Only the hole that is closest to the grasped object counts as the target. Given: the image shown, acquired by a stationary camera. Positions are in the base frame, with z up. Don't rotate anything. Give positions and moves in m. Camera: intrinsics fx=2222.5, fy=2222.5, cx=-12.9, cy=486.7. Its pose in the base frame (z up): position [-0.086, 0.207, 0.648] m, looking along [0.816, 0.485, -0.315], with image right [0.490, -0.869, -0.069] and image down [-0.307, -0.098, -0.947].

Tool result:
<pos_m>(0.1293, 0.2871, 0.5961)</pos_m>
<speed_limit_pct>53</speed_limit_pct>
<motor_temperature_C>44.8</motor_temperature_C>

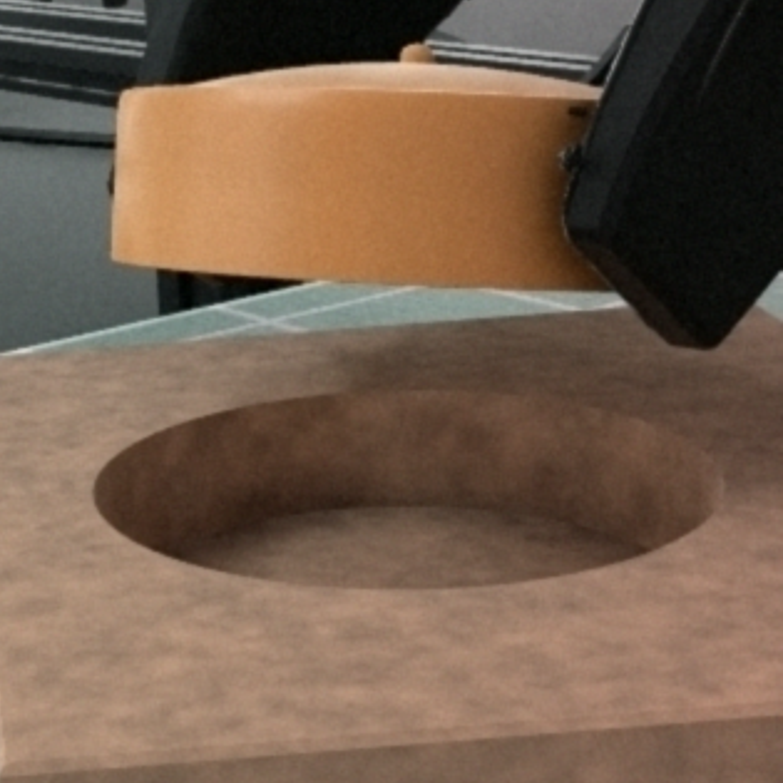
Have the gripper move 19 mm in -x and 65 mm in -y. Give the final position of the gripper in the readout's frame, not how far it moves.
(0.1103, 0.2221, 0.5961)
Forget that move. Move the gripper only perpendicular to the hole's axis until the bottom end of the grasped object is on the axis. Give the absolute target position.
(0.1162, 0.2830, 0.5961)
